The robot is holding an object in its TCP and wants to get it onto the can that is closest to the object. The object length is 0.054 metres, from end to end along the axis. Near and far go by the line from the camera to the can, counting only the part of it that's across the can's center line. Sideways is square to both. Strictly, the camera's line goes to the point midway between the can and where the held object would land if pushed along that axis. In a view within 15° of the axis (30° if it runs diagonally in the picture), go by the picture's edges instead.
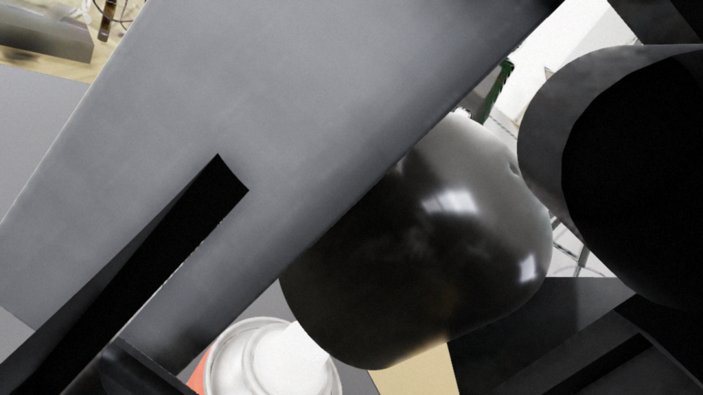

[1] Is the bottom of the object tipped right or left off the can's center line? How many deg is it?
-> Left, 14°
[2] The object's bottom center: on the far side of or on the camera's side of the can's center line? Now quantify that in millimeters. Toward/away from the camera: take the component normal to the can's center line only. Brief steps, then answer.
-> Bottom at [354, 275], can at [309, 340]
Gap along the axis ≈ 30.2 mm
Pushed straight on, it lands at [306, 336]
Its miss has a component of 0.6 px away from the camera
Scale that way ≈ 2.36 px/mm
Offset = 0.6 / 2.36 = 0.3 mm
Final answer: Far side, 0.3 mm
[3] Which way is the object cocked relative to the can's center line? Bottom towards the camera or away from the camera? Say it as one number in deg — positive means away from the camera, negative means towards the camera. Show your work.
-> If it were straight, the object would be seen about 55° from end-on
It's seen about 49° from end-on
Its top leans 55 - 49 = 6° towards the camera, so its bottom points away from the camera
Final answer: 6
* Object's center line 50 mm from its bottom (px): [500, 178]
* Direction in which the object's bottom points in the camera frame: [-0.63, 0.53, 0.57]
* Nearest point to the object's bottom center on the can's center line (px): [358, 279]
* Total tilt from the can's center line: 15°
